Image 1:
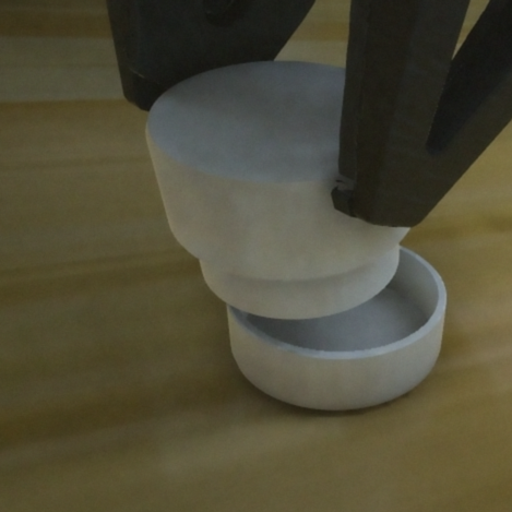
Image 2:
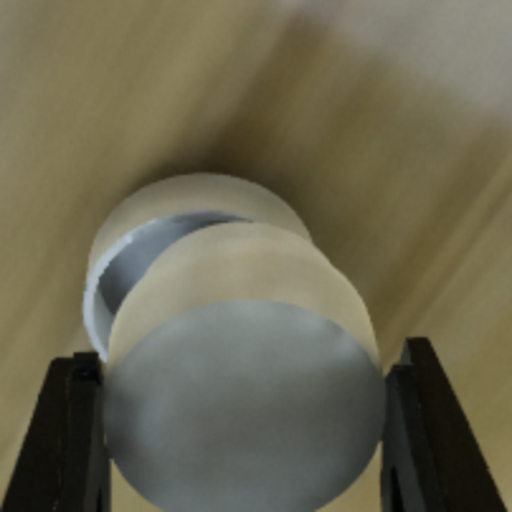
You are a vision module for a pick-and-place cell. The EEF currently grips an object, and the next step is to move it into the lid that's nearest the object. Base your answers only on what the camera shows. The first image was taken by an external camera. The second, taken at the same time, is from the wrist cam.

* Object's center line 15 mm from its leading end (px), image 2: (244, 378)
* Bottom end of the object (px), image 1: (303, 255)
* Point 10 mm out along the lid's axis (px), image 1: (341, 233)
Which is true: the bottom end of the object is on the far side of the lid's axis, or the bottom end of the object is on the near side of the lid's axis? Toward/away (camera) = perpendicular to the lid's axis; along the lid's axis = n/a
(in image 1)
Far side
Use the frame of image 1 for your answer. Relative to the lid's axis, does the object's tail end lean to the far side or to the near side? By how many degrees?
5 deg to the near side
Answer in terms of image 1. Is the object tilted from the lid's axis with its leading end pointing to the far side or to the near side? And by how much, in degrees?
5 deg to the far side
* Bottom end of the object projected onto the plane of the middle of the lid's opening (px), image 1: (304, 281)
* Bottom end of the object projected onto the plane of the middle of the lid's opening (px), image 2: (239, 294)
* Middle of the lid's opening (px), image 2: (204, 312)
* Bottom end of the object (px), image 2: (241, 316)
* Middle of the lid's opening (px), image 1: (340, 287)
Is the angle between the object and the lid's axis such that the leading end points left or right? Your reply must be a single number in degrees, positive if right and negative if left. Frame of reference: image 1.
4
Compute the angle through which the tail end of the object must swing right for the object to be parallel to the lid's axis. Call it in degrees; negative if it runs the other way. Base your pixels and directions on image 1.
4
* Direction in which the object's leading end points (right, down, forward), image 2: [-0.11, -0.43, 0.89]
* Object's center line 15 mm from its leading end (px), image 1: (293, 170)
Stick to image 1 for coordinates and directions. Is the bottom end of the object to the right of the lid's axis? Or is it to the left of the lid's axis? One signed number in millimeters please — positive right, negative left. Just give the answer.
-5.6
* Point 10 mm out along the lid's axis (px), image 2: (205, 357)
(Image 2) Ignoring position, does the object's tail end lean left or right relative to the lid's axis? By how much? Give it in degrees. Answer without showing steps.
0 deg
